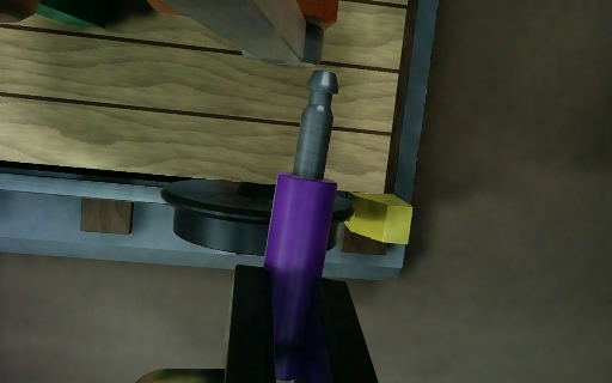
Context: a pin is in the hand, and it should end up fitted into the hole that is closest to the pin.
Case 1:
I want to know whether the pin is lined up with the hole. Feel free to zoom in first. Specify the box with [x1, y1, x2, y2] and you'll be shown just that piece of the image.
[200, 0, 440, 240]
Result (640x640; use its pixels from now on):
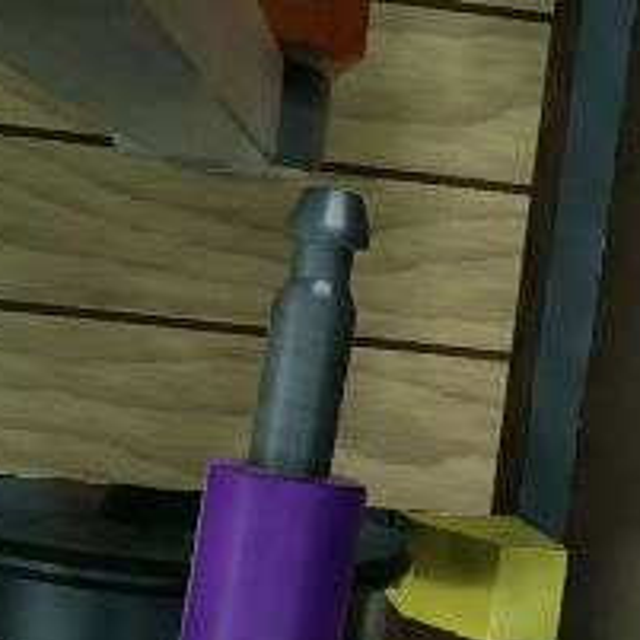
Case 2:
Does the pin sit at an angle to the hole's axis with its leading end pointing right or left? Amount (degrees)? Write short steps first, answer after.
Leading end at (333, 191)
30 mm back along its center line: (264, 612)
If it were straight, that would be at (288, 612)
The difference has a component of 24.6 px left
At about 13.9 px/mm, that's 24.6 / 13.9 = 1.8 mm
Its back end leans asin(1.8 / 30) = 3° that way, so its leading end points right
Final answer: Right, 3 degrees
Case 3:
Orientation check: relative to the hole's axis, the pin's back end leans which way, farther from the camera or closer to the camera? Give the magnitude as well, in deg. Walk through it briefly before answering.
Leading end at (333, 191)
30 mm back along its center line: (264, 612)
If it were straight, that would be at (288, 612)
The difference has a component of 3.7 px closer to the camera
At about 3.12 px/mm, that's 3.7 / 3.12 = 1.2 mm
Its back end leans asin(1.2 / 30) = 2° that way, so its leading end points farther from the camera
Final answer: Closer, 2 degrees
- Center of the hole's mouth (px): (216, 163)
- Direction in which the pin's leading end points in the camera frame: [0.16, -0.98, -0.11]
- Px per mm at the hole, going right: 14.2
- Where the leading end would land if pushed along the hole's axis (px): (335, 174)
